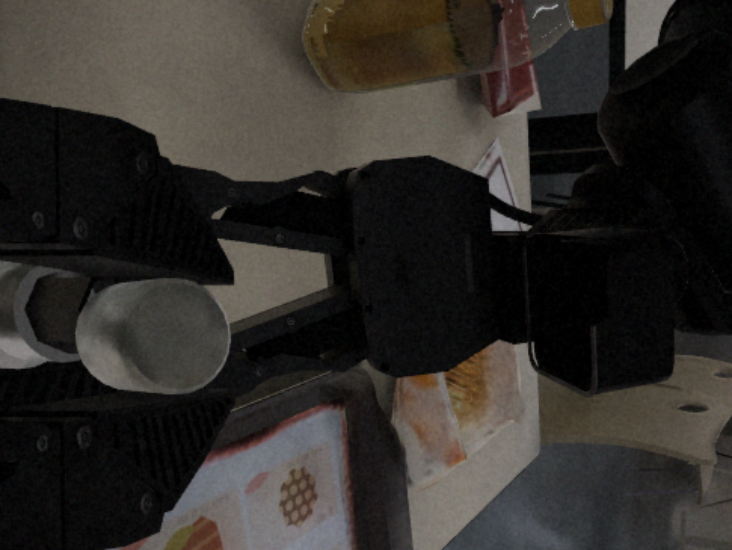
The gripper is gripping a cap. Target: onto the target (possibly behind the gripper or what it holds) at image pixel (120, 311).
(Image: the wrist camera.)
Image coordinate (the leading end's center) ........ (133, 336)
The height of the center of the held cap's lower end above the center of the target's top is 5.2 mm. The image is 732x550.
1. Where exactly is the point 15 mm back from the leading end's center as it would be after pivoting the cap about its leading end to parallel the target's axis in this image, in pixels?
(172, 337)
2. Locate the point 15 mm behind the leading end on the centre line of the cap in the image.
(160, 336)
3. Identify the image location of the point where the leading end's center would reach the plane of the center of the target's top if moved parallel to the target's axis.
(121, 336)
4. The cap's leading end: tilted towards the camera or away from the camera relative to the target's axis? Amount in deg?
13° away
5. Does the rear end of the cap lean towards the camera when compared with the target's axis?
Yes
